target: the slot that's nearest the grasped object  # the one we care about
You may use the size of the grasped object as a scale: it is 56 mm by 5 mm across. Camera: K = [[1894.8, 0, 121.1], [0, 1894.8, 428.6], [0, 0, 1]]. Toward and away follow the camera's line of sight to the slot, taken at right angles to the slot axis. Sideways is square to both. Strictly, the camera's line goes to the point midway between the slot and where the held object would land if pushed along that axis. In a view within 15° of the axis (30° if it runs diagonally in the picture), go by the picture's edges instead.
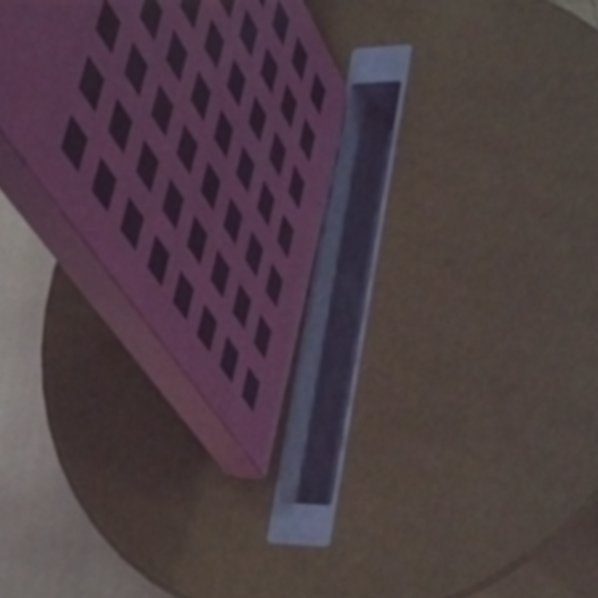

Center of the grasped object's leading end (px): [295, 284]
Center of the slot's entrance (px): [341, 286]
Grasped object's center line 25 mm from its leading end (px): [225, 170]
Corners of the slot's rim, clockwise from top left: [351, 83], [401, 80], [331, 505], [278, 502]
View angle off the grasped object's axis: 38°
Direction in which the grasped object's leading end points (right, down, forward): [0.40, 0.46, 0.79]
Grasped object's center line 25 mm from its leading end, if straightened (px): [208, 201]
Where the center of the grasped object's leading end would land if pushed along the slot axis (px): [318, 305]
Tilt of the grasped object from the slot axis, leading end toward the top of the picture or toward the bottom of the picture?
Down
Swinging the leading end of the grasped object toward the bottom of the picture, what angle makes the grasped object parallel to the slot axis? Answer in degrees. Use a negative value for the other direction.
-9
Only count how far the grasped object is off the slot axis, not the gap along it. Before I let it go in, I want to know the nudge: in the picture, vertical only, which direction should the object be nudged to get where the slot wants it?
Up
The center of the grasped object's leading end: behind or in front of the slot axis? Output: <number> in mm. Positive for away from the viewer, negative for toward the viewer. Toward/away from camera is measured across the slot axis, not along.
0.6
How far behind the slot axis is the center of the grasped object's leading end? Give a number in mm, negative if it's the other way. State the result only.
0.6
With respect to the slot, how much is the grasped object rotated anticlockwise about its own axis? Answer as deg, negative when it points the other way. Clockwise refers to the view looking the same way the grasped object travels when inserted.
2
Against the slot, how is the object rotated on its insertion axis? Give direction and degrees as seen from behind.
Anticlockwise 2°
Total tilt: 10°
